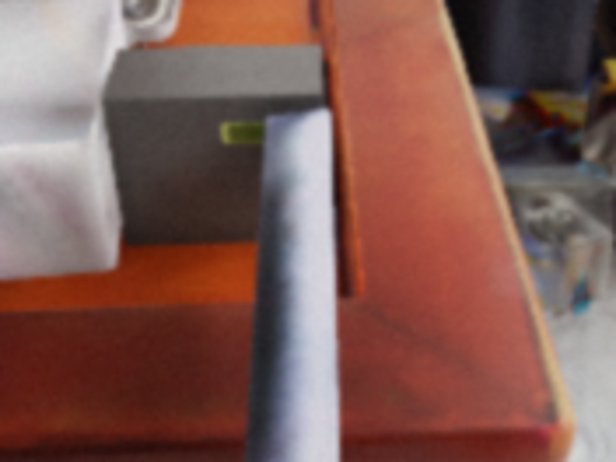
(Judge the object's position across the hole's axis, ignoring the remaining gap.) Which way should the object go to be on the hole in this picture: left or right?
left
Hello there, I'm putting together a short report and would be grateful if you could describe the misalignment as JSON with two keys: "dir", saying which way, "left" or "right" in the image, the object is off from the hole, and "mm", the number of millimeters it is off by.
{"dir": "right", "mm": 10.2}
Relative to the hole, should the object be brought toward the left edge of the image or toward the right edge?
It should be brought toward the left edge.
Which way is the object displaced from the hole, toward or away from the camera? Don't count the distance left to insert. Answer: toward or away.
toward
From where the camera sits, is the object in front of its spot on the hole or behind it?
in front
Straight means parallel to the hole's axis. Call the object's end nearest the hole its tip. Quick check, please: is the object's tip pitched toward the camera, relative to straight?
Yes
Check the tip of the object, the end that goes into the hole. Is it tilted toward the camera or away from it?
Toward the camera
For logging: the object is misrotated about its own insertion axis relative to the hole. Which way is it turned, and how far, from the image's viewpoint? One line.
counterclockwise 7.1 degrees
